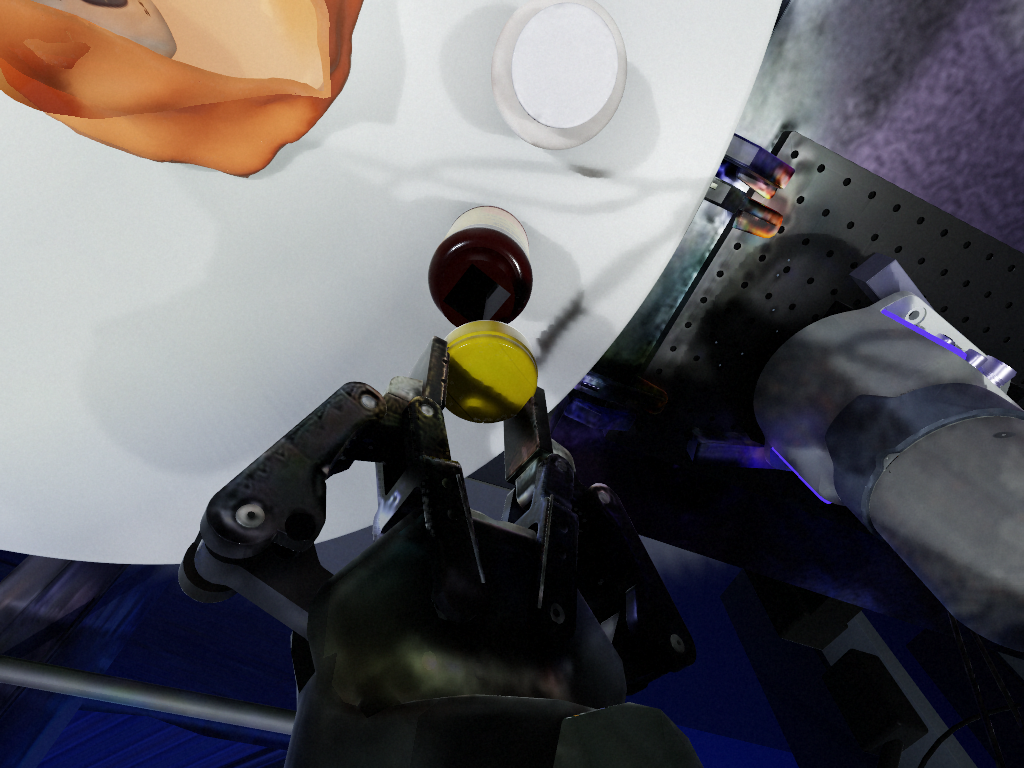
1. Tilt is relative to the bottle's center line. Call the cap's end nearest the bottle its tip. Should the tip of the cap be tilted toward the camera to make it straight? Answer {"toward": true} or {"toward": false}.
{"toward": false}
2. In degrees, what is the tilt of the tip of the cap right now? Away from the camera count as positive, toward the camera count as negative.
-7°
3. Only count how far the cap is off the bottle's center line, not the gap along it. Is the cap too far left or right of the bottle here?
right
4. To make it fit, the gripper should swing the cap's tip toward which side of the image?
Right
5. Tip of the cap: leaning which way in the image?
Left
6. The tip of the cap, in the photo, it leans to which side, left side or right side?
left
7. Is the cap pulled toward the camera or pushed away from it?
pushed
